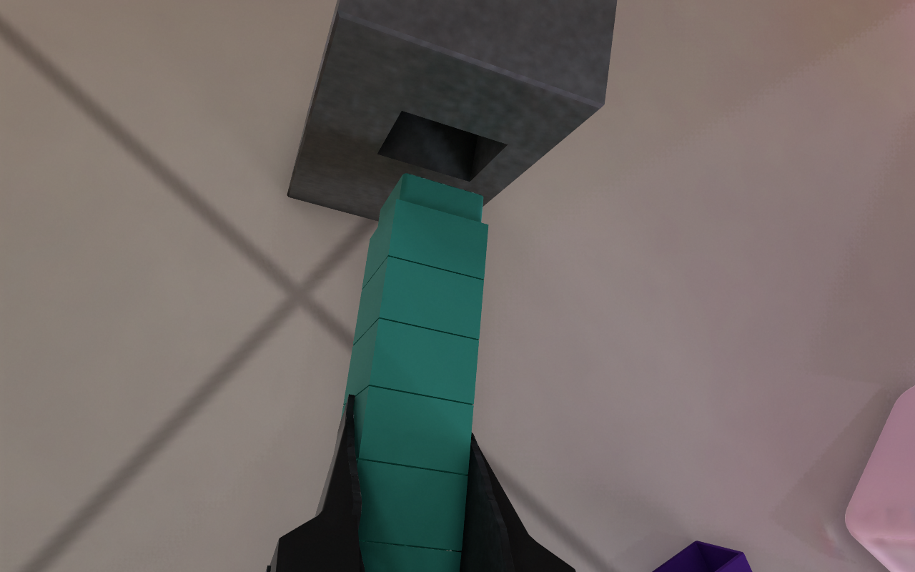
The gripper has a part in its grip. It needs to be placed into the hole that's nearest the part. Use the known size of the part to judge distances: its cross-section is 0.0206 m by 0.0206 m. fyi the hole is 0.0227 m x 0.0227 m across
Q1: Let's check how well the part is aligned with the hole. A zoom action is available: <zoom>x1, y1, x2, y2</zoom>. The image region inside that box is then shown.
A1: <zoom>190, 0, 750, 560</zoom>
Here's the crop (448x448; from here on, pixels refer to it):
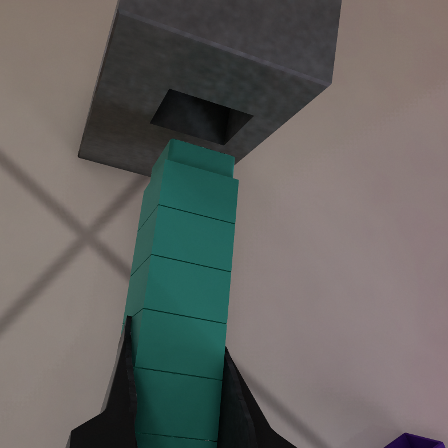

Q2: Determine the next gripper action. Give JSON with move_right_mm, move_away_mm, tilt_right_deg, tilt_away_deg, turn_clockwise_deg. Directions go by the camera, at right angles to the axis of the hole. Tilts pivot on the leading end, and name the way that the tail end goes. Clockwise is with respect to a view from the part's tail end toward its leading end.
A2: {"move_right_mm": -0.3, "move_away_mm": -9.2, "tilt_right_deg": -3, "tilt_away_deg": 9, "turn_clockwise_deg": -2}

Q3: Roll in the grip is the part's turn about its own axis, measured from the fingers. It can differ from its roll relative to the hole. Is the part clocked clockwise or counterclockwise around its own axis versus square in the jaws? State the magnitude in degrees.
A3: 2° clockwise

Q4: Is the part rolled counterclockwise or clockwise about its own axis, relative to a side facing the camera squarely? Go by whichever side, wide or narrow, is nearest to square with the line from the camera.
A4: Clockwise
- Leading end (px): [192, 162]
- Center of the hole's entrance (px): [199, 119]
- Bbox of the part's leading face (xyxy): [151, 136, 236, 183]
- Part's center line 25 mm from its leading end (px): [182, 244]
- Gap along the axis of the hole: 8.8 mm
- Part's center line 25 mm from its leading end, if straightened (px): [176, 247]
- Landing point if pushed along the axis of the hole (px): [197, 133]
